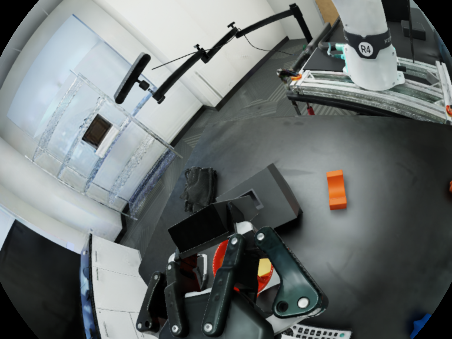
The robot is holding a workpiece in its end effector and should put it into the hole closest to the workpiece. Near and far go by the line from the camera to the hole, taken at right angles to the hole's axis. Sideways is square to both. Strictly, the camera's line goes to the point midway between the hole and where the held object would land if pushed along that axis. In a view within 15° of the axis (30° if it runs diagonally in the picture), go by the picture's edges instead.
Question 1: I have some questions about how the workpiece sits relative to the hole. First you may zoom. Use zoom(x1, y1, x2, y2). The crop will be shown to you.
zoom(160, 150, 310, 300)
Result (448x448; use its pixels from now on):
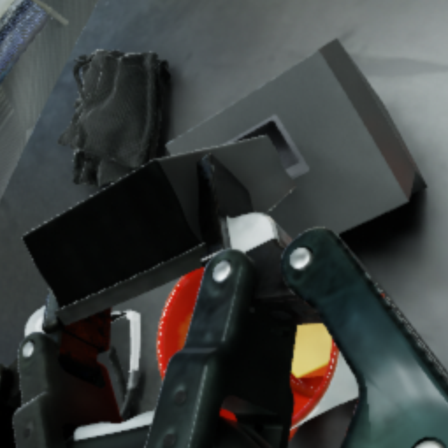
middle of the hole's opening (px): (247, 166)
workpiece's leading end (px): (237, 185)
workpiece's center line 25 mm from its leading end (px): (221, 193)
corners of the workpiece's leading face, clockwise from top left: (180, 183), (267, 133), (297, 185), (208, 233)
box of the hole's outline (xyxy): [196, 119, 303, 208]
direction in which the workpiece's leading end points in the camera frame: [0.35, 0.09, 0.93]
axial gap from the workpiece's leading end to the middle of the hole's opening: 20.3 mm
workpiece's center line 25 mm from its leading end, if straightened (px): (215, 206)
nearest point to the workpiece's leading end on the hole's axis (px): (232, 180)
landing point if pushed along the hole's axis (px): (252, 170)

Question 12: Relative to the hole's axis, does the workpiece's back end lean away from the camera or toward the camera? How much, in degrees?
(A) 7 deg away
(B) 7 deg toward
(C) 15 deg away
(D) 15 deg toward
D

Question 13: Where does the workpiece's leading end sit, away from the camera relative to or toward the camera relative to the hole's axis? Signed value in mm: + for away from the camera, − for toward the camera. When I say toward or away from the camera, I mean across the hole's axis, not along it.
-0.5

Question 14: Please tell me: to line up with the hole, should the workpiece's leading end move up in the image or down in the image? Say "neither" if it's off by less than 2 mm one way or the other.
up

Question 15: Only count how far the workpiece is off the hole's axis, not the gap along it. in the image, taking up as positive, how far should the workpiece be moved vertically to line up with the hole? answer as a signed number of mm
+3.3 mm

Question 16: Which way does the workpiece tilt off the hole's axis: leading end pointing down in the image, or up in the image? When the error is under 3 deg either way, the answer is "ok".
down

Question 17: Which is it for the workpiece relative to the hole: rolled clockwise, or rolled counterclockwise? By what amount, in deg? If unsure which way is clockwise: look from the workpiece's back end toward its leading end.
counterclockwise, 1 deg

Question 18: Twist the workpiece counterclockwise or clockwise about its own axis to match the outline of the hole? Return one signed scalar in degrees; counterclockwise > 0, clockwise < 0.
-1
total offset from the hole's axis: 3.3 mm
